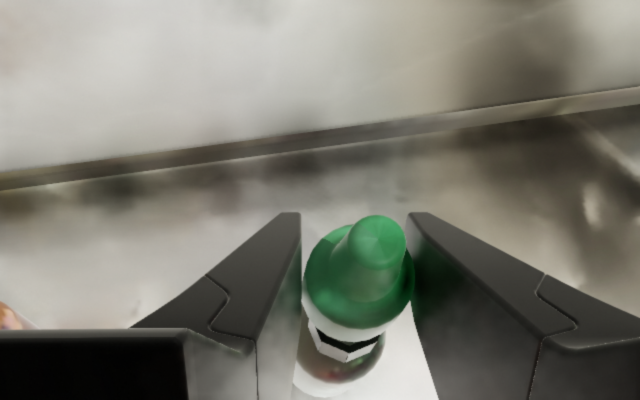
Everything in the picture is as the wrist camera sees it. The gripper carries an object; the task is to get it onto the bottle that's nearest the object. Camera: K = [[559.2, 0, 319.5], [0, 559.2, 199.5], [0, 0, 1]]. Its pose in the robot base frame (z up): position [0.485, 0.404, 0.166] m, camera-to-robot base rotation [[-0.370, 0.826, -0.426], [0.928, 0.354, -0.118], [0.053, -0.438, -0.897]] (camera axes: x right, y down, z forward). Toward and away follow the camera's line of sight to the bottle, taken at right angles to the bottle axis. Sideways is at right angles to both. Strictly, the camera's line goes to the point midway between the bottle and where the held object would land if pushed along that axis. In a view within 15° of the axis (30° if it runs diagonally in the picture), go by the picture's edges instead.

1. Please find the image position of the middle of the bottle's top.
(348, 313)
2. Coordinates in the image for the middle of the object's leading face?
(351, 292)
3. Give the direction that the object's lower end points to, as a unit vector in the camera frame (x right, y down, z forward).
[-0.03, 0.42, 0.91]
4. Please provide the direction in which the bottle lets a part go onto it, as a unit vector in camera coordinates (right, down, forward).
[-0.05, 0.44, 0.90]
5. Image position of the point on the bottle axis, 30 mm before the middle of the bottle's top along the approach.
(366, 265)
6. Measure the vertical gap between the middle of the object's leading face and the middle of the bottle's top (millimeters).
6.3
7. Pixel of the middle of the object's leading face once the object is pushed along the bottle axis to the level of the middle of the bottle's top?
(348, 300)
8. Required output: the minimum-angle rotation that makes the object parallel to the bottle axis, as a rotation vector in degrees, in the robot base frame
[-1, -2, 0]
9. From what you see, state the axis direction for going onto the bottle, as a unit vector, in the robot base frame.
[0.00, 0.00, -1.00]
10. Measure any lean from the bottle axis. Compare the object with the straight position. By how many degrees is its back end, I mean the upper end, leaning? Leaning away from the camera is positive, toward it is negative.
-2°
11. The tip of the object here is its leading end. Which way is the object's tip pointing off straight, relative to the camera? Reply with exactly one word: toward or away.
away
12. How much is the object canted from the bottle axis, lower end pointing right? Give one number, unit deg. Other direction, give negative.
1
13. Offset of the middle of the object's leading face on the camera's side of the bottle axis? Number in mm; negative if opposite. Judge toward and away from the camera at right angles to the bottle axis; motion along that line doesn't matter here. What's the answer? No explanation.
-2.6
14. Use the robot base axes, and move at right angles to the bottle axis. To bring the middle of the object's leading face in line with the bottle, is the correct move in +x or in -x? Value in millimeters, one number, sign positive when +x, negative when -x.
2.6
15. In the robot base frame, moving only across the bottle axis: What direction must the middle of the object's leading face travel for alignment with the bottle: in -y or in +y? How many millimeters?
0.8 mm +y
